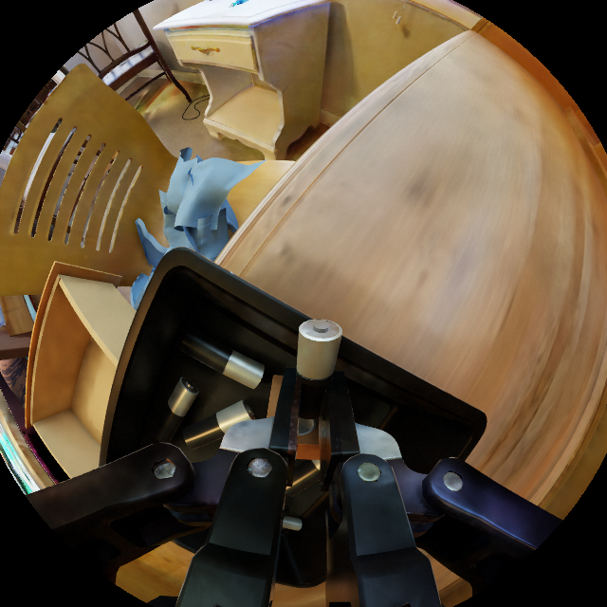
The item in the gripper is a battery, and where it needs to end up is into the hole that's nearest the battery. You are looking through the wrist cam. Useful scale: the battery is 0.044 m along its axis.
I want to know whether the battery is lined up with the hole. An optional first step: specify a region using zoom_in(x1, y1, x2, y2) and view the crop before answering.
zoom_in(260, 310, 400, 450)
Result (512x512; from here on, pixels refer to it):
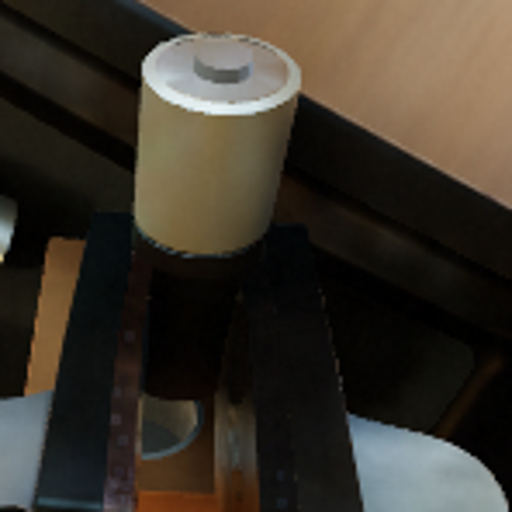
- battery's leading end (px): [179, 368]
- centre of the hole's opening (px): [135, 412]
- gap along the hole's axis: 8 mm
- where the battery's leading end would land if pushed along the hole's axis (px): [172, 404]
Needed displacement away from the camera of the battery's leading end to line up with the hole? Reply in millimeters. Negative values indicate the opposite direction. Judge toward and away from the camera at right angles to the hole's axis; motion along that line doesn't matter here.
-2
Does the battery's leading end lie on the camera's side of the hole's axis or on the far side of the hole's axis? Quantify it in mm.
far side, 2 mm
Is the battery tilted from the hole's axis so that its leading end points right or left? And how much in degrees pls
right, 1 deg
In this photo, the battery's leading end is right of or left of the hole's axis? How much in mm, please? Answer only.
right, 4 mm
